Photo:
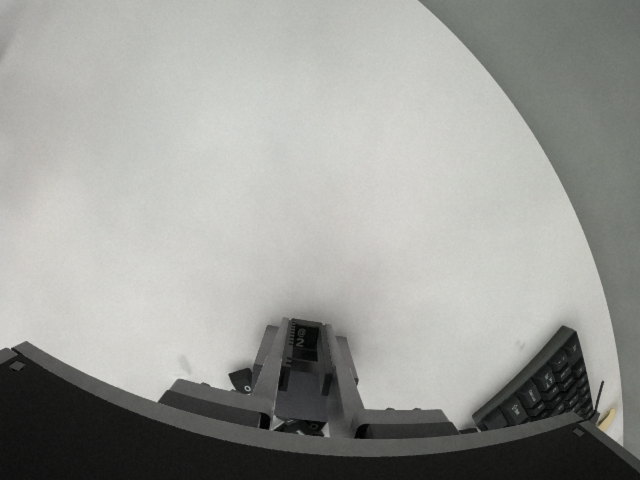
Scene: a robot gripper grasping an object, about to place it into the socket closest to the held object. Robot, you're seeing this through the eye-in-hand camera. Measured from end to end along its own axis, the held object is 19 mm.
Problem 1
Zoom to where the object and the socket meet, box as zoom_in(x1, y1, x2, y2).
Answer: zoom_in(220, 280, 330, 390)
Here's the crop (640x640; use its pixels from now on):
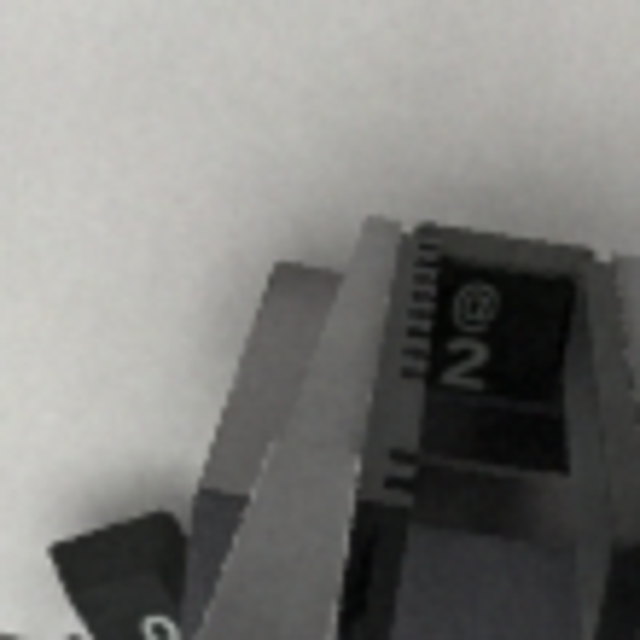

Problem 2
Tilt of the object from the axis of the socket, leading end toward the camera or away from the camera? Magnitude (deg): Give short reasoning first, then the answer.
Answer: Leading end at (477, 409)
10 mm back along its center line: (493, 319)
If it were straight, that would be at (493, 322)
The difference has a component of 3.3 px away from the camera
At about 4.2 px/mm, that's 3.3 / 4.2 = 0.8 mm
Its rear end leans asin(0.8 / 10) = 5° that way, so its leading end points toward the camera
So: 5 degrees toward

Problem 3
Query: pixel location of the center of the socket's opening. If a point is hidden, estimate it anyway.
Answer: (512, 426)

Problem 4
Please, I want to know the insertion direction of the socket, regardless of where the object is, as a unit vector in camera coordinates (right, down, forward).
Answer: [-0.18, 0.98, 0.10]

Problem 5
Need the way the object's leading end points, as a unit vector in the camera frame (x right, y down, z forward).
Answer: [-0.17, 0.99, 0.02]

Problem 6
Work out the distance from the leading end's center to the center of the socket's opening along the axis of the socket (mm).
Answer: 1.2
